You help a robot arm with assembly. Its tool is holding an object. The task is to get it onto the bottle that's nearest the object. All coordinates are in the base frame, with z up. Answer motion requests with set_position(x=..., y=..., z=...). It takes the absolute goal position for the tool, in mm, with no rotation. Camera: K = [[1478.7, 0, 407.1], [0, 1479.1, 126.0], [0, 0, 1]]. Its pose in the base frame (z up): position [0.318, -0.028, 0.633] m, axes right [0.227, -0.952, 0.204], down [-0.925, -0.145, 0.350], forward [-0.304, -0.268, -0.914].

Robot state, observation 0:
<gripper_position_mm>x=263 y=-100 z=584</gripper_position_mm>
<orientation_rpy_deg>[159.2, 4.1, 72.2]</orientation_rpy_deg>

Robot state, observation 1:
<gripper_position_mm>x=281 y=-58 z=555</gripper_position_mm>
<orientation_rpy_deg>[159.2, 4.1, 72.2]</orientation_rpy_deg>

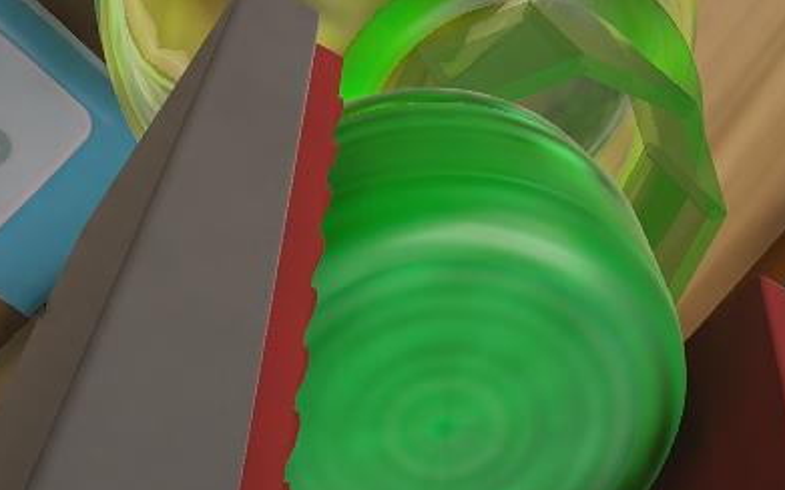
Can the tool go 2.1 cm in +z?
set_position(x=281, y=-58, z=576)
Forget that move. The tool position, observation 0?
x=263 y=-100 z=584
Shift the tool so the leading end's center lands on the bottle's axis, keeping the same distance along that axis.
set_position(x=285, y=-69, z=555)
